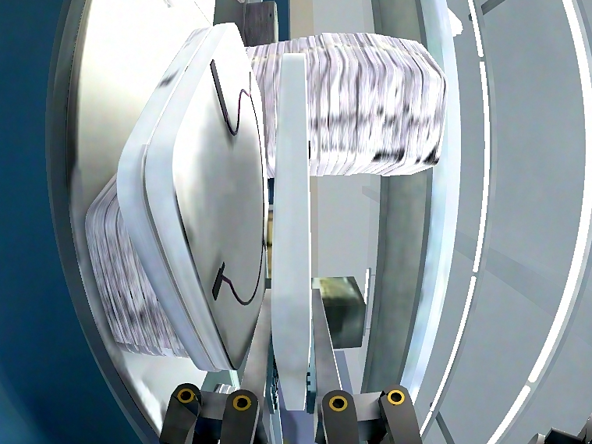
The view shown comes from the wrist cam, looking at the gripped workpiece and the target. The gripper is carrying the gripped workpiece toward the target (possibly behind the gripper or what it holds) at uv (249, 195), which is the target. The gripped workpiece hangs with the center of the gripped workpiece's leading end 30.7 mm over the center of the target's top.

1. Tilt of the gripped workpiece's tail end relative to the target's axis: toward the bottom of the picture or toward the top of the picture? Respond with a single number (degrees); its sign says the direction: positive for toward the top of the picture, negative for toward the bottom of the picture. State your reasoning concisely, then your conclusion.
Leading end at (287, 236)
10 mm back along its center line: (299, 236)
If it were straight, that would be at (299, 236)
The difference has a component of 0.2 px toward the bottom of the picture
At about 1.26 px/mm, that's 0.2 / 1.26 = 0.2 mm
Its tail end leans asin(0.2 / 10) = 1° that way, so its leading end points toward the top of the picture
Answer: -1
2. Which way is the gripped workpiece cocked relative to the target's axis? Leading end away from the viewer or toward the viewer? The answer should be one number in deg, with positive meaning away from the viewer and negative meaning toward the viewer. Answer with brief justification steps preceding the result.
If it were straight, the gripped workpiece would be seen about 87° from end-on
It's seen about 88° from end-on
Its tail end leans 88 - 87 = 1° away from the viewer, so its leading end points toward the viewer
Answer: -1
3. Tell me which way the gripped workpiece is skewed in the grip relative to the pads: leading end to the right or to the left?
Left
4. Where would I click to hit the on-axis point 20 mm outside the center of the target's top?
(273, 194)
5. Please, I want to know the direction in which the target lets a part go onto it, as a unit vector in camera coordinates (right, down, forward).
[-1.00, 0.02, 0.01]
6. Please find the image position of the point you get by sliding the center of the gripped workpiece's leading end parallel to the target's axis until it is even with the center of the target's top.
(248, 237)
